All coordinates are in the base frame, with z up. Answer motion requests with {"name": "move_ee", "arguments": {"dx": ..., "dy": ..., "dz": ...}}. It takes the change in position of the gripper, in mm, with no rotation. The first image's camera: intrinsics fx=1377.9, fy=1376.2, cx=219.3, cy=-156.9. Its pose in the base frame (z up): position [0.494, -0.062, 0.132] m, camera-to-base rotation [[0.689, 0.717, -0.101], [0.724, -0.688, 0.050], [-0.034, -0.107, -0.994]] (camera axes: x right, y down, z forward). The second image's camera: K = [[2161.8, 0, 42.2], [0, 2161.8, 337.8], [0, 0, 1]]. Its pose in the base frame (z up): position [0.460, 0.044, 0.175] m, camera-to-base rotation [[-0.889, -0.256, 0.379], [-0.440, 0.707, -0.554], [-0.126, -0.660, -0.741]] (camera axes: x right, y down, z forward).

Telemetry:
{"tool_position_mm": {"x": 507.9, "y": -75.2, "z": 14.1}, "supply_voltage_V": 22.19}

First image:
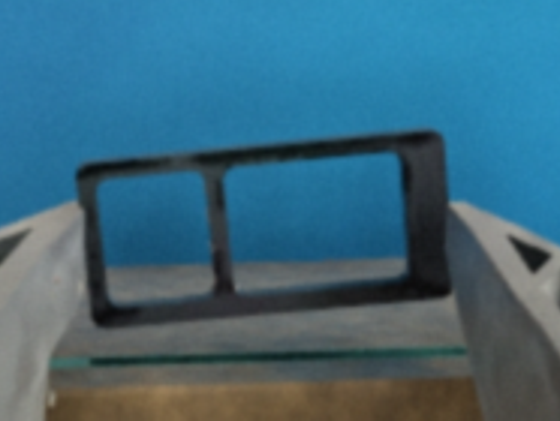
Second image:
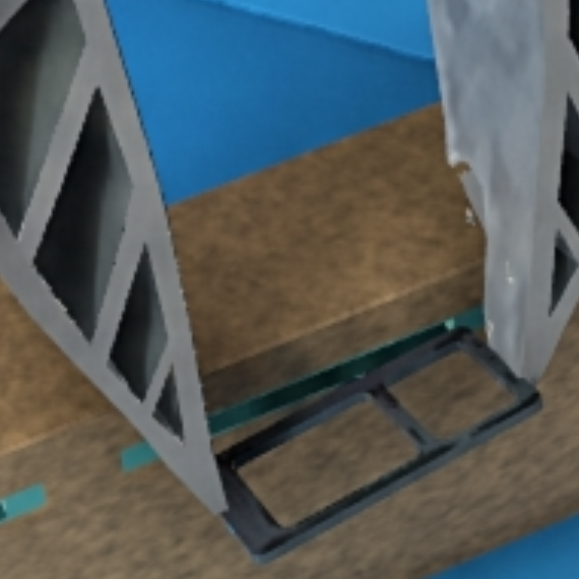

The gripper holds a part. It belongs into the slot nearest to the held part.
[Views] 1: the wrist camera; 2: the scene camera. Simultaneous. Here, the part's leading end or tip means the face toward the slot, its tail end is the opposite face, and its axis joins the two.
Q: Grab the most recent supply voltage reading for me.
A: 22.19 V

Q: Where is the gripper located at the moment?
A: {"x": 507.9, "y": -75.2, "z": 14.1}
